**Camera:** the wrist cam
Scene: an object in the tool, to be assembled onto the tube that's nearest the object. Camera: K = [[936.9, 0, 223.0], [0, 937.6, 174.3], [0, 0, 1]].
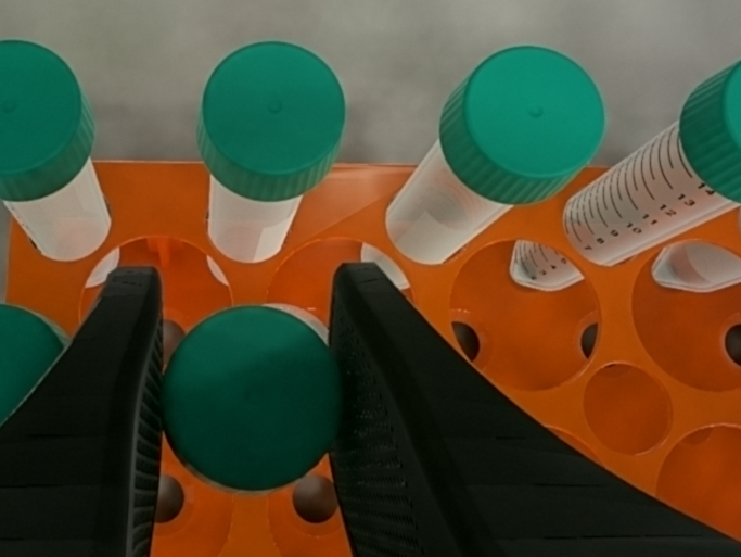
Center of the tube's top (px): (276, 368)
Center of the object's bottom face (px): (248, 401)
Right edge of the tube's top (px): (342, 368)
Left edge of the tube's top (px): (211, 367)
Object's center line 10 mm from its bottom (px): (252, 395)
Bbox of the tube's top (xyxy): [211, 304, 340, 436]
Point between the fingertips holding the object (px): (243, 319)
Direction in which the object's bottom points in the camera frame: [-0.02, 0.29, 0.96]
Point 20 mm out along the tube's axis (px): (292, 349)

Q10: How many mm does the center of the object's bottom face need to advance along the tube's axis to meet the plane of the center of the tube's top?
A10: Hard to tell from nearly end-on: probably 0 to 9 mm. A side view would settle it.
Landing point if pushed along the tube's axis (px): (246, 404)
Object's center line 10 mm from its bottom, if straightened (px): (253, 395)

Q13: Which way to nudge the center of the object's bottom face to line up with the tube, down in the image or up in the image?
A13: Up

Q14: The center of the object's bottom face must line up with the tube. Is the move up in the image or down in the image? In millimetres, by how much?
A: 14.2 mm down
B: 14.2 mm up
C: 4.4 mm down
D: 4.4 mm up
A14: D
